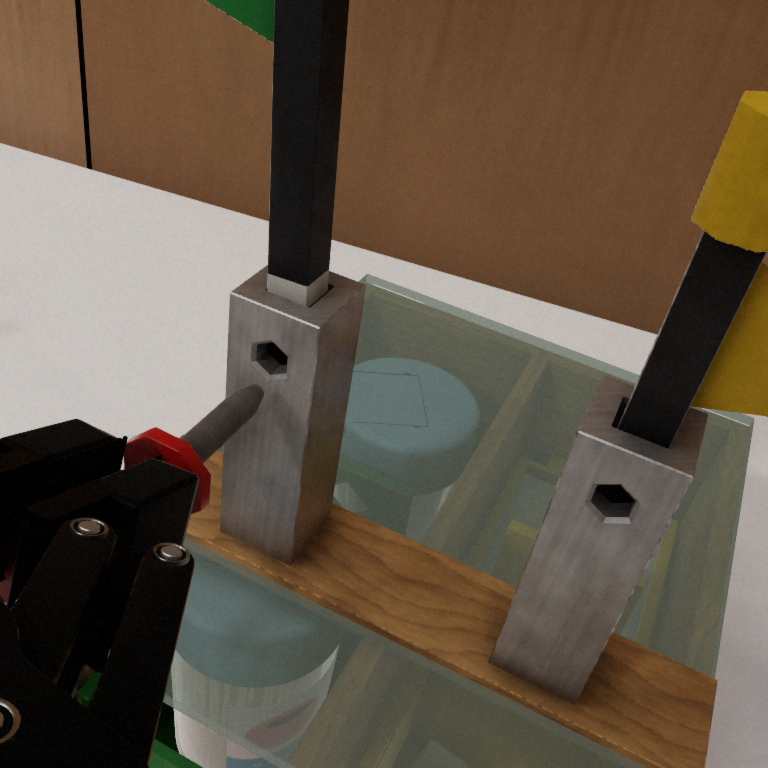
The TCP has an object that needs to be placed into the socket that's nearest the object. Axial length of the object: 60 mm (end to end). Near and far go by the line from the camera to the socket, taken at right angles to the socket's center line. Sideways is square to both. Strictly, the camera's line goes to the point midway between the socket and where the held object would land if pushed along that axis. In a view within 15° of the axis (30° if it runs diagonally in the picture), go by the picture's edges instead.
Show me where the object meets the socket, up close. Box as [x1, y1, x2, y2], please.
[160, 300, 320, 460]
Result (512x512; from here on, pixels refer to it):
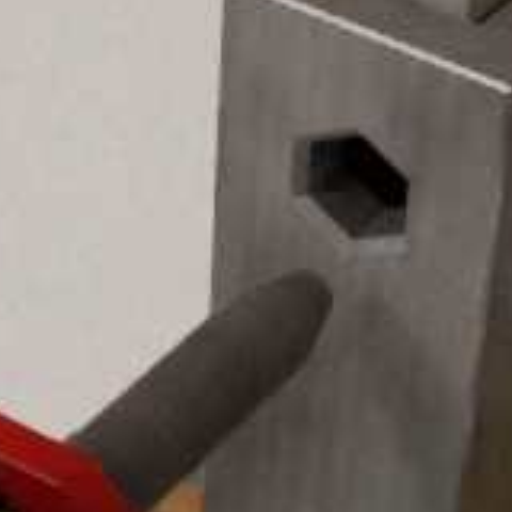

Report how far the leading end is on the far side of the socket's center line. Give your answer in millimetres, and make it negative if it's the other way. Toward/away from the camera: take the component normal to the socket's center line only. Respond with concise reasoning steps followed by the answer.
Leading end at [312, 291], socket at [351, 193]
Gap along the axis ≈ 4.5 mm
Pushed straight in, it lands at [350, 254]
Its miss has a component of 42.3 px farther from the camera
Scale that way ≈ 11.28 px/mm
Offset = 42.3 / 11.28 = 3.8 mm
Answer: 3.8

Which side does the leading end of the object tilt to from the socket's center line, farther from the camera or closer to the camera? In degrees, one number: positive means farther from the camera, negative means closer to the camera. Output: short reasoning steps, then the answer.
If it were straight, the object would be seen about 47° from end-on
It's seen about 47° from end-on
Its back end leans 47 - 47 = 0°
Answer: 0

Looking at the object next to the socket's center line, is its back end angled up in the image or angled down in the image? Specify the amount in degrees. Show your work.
Leading end at [312, 291]
20 mm back along its center line: [117, 469]
If it were straight, that would be at [118, 472]
The difference has a component of 3.4 px up in the image
At about 18.04 px/mm, that's 3.4 / 18.04 = 0.2 mm
Its back end leans asin(0.2 / 20) = 1° that way, so its leading end points down in the image
Answer: 1° up
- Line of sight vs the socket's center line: 45°
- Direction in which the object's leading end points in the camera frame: [0.42, -0.49, 0.76]
